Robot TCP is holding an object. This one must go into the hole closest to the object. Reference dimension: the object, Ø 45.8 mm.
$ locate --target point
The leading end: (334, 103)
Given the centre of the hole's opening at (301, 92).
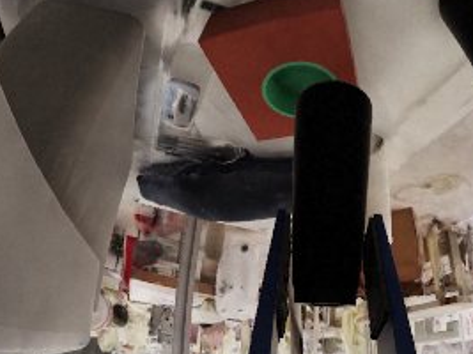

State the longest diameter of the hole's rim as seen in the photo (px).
71 px
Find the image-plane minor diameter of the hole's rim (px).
51 px
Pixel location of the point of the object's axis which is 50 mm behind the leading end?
(330, 178)
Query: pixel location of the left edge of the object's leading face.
(297, 101)
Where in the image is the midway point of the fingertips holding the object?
(328, 233)
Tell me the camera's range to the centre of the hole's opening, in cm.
21.5 cm
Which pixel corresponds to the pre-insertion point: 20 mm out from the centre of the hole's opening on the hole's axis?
(300, 114)
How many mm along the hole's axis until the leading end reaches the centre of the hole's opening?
20.9 mm
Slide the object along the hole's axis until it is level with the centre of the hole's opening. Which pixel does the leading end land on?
(333, 80)
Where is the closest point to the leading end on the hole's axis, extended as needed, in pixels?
(300, 115)
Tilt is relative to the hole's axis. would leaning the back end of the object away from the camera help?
no
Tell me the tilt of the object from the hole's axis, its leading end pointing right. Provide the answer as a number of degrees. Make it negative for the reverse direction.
+3
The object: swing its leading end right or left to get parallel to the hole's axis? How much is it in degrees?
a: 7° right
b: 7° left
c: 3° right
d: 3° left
d
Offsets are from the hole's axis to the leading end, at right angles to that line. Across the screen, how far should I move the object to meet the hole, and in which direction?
20.7 mm to the left
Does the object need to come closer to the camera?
No.
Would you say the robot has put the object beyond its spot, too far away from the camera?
No
